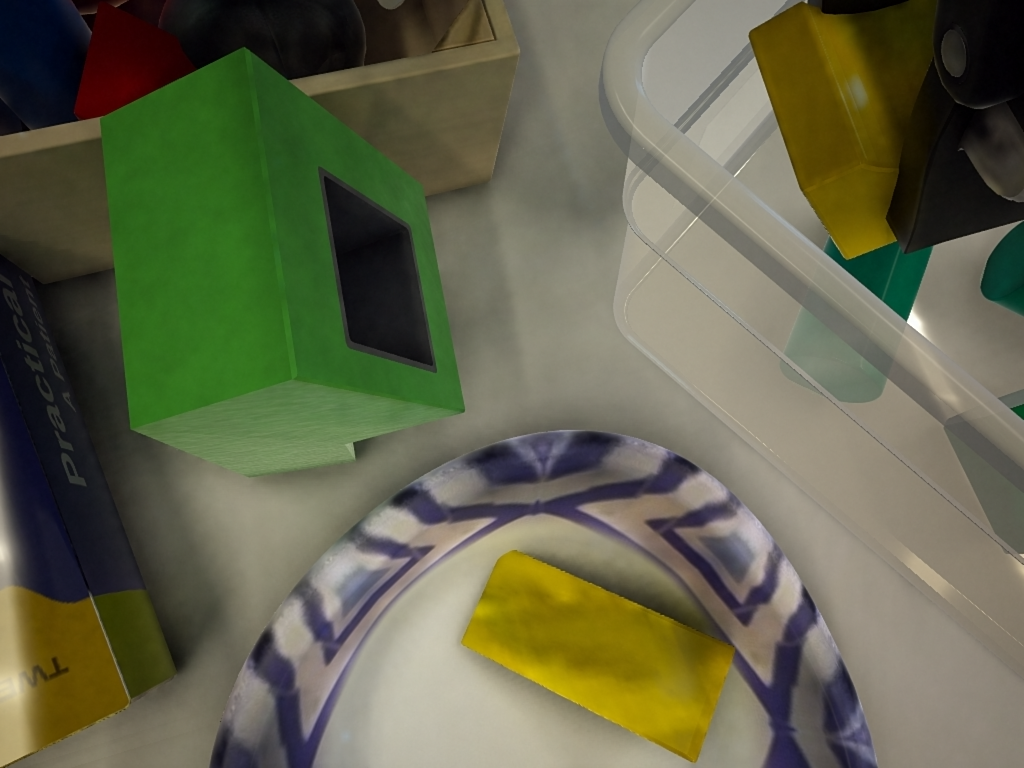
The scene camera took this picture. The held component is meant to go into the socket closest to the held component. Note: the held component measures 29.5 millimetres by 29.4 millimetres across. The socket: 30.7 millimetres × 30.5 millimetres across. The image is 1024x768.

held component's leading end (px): (798, 153)
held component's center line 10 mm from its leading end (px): (862, 122)
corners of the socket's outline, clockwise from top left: (323, 174), (408, 229), (433, 366), (350, 341)

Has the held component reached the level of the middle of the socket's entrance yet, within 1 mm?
no
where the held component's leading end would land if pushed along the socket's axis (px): (395, 289)
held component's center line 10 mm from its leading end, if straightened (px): (864, 130)

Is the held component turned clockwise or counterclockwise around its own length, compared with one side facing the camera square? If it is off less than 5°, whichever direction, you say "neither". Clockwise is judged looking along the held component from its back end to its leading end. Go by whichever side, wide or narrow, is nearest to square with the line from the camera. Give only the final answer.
clockwise

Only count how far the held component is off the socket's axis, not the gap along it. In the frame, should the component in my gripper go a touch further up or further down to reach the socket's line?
up

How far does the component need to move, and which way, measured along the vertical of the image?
2.7 mm toward the top

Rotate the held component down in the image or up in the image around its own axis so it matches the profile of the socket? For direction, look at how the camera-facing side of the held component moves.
down

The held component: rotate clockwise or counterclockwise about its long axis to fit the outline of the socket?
counterclockwise

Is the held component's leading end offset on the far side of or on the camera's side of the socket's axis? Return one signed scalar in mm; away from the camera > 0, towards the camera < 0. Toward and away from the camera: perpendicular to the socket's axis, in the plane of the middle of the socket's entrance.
3.5

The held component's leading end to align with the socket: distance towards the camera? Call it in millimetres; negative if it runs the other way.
3.5

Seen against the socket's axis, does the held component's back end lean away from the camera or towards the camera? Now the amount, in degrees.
towards, 10°

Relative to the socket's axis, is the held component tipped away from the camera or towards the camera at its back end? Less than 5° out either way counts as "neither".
towards
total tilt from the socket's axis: 13°
